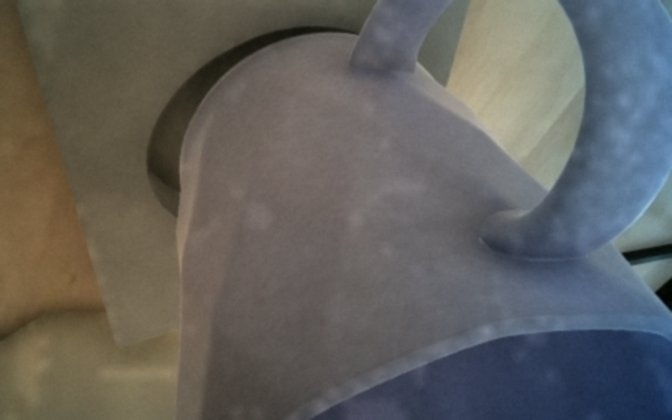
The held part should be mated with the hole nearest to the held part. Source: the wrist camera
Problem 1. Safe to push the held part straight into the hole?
Not yet. Tilt the held part's back end 4° right and 15° away from the camera, pivoting on its leading end. Shift the held part 6.3 mm left. Then slide it straight in.
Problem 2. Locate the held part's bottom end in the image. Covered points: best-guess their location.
(317, 156)
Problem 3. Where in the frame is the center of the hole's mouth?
(282, 142)
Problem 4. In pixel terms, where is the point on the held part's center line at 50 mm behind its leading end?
(372, 288)
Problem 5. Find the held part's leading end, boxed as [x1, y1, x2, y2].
[183, 31, 440, 255]
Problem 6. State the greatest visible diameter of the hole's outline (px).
273 px
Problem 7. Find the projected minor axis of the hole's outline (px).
184 px
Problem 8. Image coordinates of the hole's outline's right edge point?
(401, 78)
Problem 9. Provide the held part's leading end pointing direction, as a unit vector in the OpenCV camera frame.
[-0.25, -0.60, 0.76]
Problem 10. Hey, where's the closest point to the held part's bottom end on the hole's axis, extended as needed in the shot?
(295, 167)
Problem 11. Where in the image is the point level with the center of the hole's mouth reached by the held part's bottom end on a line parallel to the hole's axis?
(303, 131)
